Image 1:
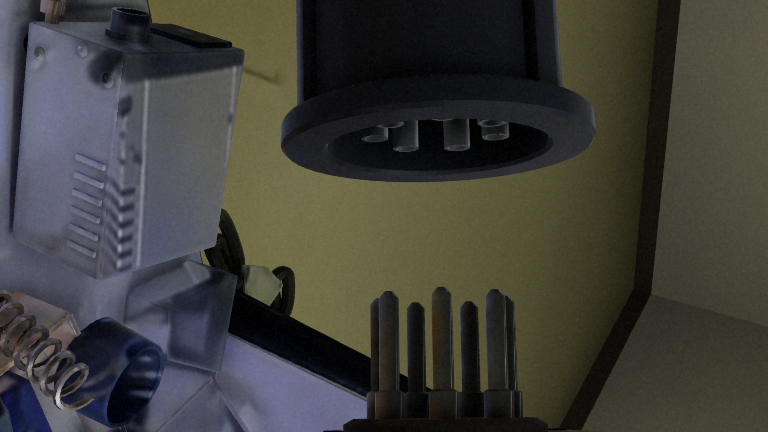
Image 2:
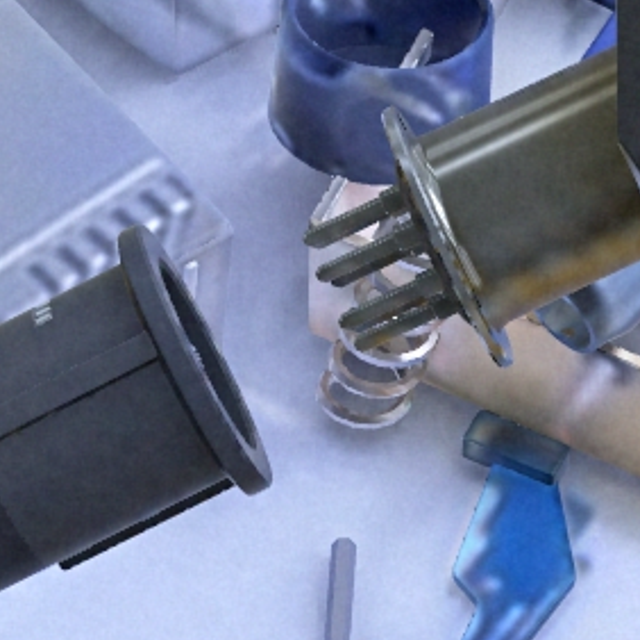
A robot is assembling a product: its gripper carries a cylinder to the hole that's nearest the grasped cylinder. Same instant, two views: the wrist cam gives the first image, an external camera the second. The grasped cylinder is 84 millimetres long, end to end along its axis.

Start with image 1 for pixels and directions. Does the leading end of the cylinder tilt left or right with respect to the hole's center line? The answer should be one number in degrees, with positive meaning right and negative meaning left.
0.5
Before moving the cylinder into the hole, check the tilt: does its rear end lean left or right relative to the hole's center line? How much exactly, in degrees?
left, 0.5°
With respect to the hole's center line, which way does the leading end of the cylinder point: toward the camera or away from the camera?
away
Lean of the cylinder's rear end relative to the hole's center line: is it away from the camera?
no
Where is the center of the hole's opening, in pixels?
[437, 149]
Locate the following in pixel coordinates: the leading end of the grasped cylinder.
[441, 295]
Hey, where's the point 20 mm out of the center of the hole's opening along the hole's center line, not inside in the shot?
[444, 359]
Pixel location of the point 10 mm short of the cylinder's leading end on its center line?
[444, 404]
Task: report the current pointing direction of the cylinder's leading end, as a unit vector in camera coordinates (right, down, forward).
[-0.01, -0.98, 0.20]
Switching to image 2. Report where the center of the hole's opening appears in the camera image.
[206, 353]
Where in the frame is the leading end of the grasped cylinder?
[330, 292]
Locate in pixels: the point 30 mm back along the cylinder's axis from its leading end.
[598, 166]
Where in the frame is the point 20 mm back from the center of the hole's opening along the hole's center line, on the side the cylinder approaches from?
[382, 265]
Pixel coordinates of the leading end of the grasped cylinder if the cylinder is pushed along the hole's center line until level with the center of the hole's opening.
[206, 353]
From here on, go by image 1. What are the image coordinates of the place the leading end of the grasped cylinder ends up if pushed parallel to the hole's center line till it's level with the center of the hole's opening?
[437, 149]
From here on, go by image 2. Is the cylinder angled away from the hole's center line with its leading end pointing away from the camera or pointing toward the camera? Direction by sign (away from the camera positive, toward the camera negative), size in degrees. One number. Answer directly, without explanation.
1.4
